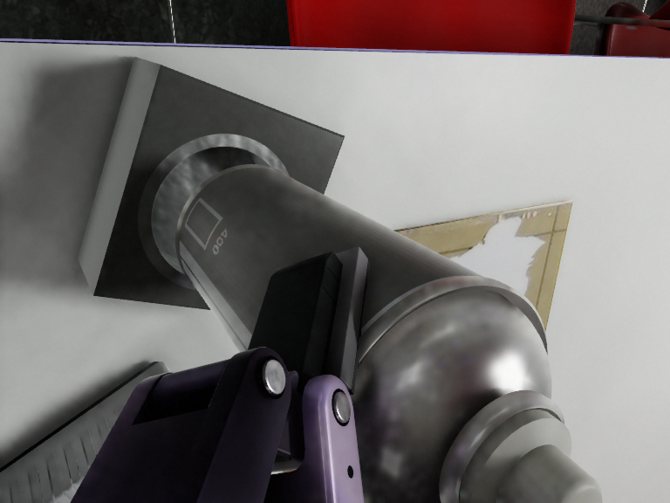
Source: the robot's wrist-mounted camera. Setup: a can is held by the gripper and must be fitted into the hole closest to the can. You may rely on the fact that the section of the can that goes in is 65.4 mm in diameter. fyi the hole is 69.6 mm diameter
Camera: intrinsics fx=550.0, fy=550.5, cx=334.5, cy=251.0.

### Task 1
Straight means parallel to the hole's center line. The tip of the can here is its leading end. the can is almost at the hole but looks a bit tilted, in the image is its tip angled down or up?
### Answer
its tip is angled down.
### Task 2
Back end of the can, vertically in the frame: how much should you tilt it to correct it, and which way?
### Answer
3°, down
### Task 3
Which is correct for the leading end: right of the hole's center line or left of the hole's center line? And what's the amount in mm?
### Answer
right, 0.2 mm
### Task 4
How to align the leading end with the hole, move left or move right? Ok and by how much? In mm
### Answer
left, 0.2 mm
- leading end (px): (249, 236)
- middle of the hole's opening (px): (222, 216)
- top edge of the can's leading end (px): (242, 164)
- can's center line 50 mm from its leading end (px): (292, 275)
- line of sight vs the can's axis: 26°
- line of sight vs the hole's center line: 27°
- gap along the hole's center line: 33.5 mm
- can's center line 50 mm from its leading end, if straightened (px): (300, 279)
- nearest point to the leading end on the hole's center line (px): (248, 238)
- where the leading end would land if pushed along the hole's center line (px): (222, 214)
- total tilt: 5°
